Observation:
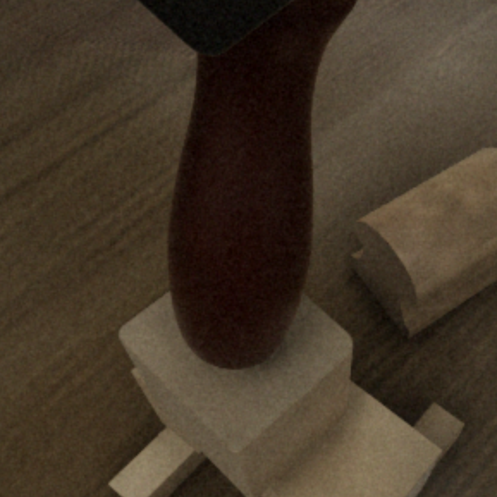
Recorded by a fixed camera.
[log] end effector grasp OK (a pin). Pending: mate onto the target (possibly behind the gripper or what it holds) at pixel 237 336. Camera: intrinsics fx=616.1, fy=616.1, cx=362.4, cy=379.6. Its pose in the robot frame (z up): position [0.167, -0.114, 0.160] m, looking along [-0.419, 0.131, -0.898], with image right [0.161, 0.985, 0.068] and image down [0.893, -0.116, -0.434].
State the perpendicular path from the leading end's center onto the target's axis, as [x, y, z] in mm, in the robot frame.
[0.2, 0.2, 0.0]
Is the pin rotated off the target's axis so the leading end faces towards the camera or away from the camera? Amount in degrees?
3° away
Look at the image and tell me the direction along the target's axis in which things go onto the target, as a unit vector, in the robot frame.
[0.00, 0.00, -1.00]
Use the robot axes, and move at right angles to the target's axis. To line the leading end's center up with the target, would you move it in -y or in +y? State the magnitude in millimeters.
0.2 mm +y
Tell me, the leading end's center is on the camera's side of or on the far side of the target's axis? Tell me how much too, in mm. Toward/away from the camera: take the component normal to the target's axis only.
0.3 mm to the far side
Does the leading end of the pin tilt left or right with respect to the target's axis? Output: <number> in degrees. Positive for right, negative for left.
-9
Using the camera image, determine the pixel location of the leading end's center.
(233, 325)
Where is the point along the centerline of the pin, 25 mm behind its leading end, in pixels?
(242, 227)
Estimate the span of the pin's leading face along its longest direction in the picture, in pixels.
106
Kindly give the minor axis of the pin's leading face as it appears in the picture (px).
89
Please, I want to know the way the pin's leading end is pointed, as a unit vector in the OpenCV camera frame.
[-0.23, 0.42, 0.88]
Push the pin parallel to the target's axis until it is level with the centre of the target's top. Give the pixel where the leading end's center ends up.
(235, 334)
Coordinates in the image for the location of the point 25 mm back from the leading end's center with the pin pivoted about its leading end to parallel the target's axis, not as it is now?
(209, 224)
